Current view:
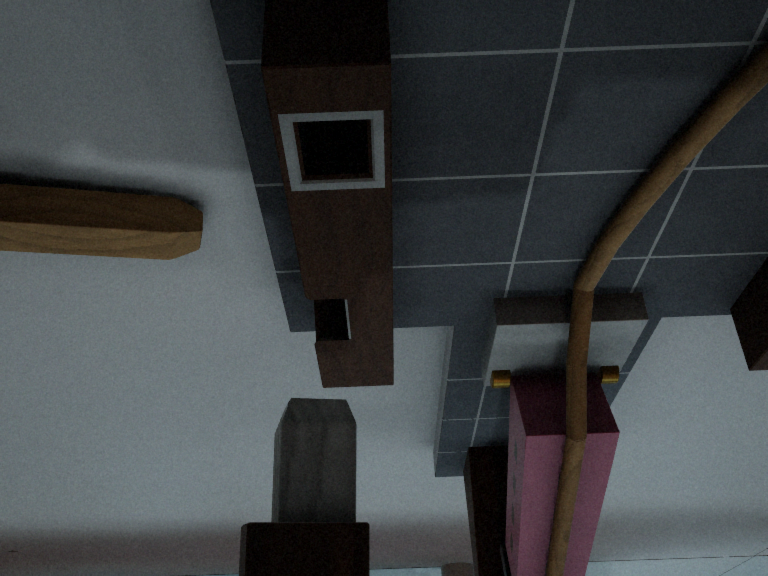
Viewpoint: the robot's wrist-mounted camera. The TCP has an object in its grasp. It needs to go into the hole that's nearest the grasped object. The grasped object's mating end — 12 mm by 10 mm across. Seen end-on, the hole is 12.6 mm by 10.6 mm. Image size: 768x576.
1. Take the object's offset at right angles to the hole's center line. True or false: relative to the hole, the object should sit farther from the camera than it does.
False
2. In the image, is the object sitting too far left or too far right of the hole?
Left
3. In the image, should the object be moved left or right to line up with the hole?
Right
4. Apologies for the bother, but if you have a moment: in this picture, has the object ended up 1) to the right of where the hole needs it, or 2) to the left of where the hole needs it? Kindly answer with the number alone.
2
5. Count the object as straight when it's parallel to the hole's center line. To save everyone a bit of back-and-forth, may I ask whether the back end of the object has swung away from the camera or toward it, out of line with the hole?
Away
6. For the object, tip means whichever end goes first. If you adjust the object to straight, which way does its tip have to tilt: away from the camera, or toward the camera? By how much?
Away from the camera, 14 degrees
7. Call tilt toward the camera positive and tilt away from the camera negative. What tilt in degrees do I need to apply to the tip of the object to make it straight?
-14°
